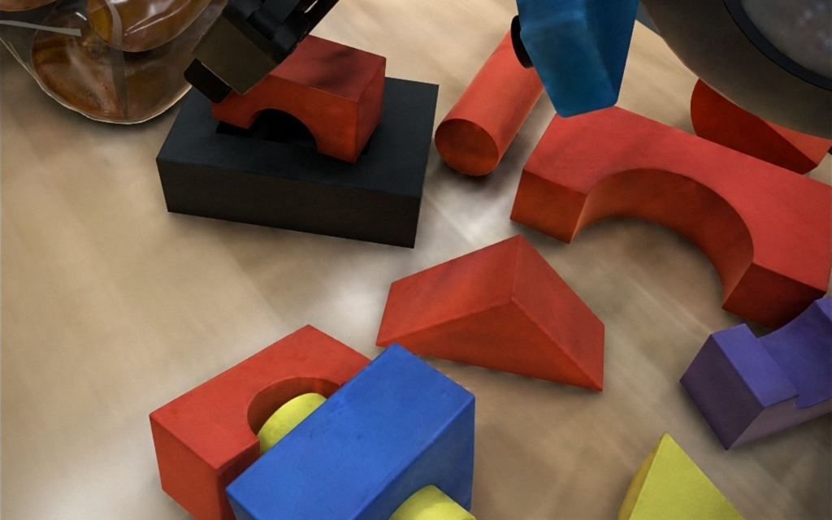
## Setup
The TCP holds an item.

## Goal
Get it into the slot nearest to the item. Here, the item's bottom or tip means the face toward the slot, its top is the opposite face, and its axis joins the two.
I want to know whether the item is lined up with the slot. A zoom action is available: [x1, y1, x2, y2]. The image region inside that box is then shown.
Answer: [140, 0, 470, 330]
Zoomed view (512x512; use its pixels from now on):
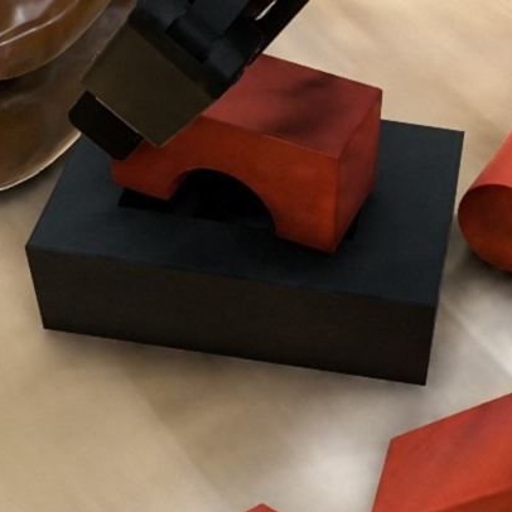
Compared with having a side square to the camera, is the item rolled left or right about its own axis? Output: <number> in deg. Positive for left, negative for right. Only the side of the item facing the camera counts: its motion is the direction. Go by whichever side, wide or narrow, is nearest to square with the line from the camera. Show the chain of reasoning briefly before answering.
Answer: Across its bottom, its midline runs from (140, 151) to (354, 219)
Square to the camera, that would run from (126, 183) to (362, 186)
So it's rolled about 25° left
Final answer: 25
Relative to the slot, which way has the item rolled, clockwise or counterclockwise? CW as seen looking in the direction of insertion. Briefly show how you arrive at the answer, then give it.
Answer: Across its bottom, its midline runs from (140, 151) to (354, 219)
Matched to the slot, that would run from (131, 166) to (361, 203)
So it's rolled about 12° clockwise
Final answer: Clockwise
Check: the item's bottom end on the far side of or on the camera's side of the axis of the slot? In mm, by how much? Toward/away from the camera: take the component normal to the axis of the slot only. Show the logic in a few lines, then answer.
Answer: Bottom at (246, 185), slot at (247, 185)
Gap along the axis ≈ 2.6 mm
Pushed straight in, it lands at (246, 191)
Its miss has a component of 5.8 px towards the camera
Scale that way ≈ 2.04 px/mm
Offset = 5.8 / 2.04 = 2.8 mm
Final answer: 2.8 mm to the camera's side
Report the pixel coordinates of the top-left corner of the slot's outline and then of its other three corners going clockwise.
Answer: (148, 133), (371, 166), (353, 241), (116, 206)
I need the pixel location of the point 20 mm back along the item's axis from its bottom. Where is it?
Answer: (245, 134)
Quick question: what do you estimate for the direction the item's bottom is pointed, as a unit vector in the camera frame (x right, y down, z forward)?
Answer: [-0.10, 0.64, 0.76]
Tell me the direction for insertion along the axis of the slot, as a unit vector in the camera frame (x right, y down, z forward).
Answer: [-0.09, 0.63, 0.77]
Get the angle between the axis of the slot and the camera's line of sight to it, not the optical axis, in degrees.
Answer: 50
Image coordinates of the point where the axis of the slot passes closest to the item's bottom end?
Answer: (247, 179)
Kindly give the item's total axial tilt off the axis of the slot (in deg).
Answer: 1
